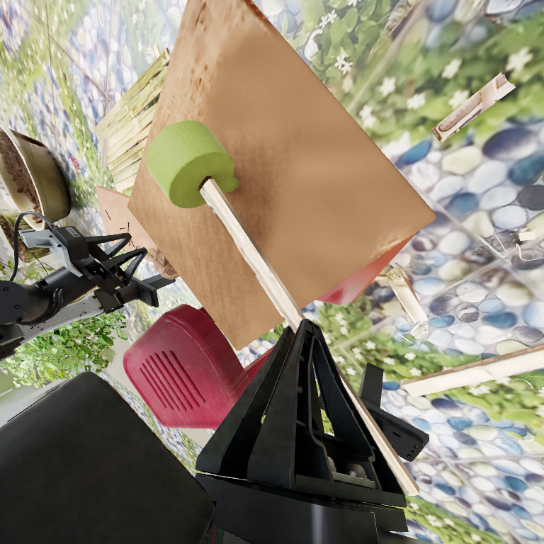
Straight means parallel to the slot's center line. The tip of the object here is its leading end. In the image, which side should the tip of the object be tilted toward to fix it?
Left
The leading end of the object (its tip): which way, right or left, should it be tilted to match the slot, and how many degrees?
Left, 3°
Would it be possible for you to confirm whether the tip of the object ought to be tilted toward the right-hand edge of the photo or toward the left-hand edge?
It ought to be tilted toward the left-hand edge.
